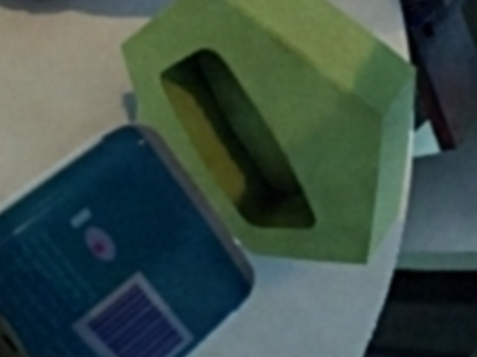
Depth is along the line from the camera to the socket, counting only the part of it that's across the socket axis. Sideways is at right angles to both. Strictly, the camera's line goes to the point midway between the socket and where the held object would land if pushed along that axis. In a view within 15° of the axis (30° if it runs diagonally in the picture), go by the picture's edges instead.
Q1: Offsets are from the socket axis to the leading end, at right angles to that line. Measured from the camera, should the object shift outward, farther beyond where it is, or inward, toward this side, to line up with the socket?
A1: Outward
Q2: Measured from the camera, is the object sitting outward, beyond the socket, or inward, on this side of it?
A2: Inward
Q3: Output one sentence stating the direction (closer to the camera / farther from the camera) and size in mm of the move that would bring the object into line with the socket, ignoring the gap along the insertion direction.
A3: Move it 3 mm farther from the camera.
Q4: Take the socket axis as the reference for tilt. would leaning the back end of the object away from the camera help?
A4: no
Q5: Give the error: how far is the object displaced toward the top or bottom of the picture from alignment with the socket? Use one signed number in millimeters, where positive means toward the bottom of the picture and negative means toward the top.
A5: +3 mm
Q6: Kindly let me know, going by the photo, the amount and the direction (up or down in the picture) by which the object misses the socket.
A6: Down, 3 mm
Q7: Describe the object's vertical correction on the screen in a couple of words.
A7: Move it up
